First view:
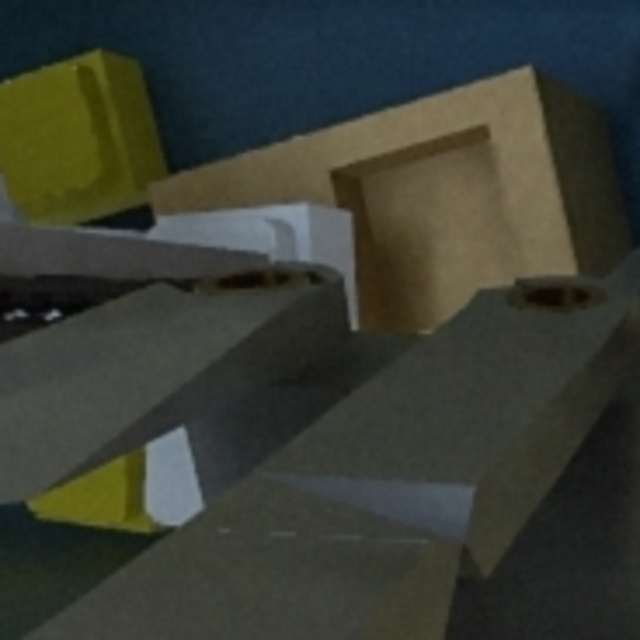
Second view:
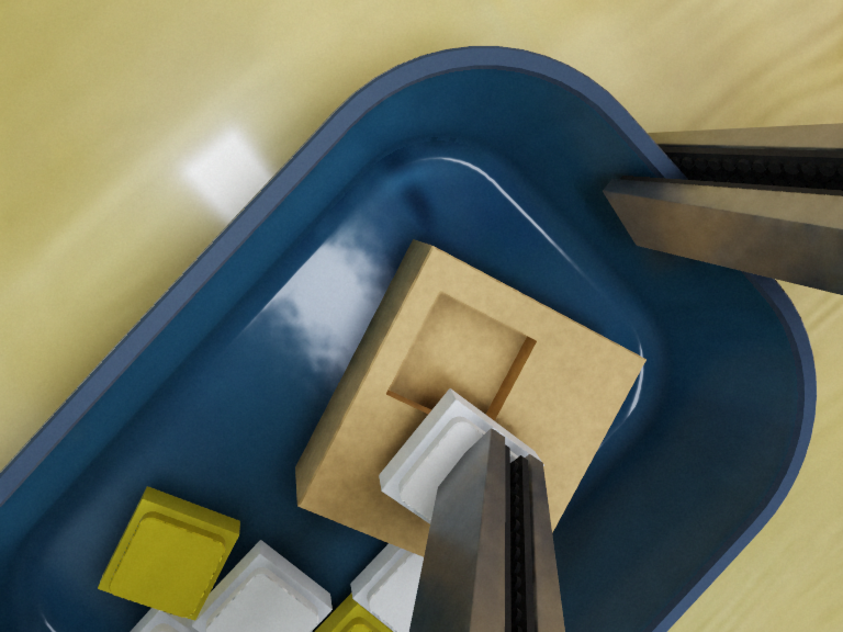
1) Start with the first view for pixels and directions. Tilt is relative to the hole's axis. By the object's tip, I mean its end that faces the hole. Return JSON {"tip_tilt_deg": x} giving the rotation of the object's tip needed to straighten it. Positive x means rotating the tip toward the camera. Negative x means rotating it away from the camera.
{"tip_tilt_deg": -5}
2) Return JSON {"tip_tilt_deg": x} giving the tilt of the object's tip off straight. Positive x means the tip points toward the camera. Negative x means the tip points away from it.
{"tip_tilt_deg": 5}
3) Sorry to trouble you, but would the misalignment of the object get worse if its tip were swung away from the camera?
No
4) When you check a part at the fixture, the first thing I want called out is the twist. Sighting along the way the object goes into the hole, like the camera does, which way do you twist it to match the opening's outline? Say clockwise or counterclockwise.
counterclockwise
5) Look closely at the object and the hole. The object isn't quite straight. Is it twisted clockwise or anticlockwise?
clockwise
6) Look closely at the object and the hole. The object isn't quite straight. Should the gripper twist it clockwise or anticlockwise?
anticlockwise
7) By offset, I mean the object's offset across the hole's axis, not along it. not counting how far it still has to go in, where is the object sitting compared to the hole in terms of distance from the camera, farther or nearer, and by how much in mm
farther, 20 mm
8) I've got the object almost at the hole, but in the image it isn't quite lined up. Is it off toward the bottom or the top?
bottom
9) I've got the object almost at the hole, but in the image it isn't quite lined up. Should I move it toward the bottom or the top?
top
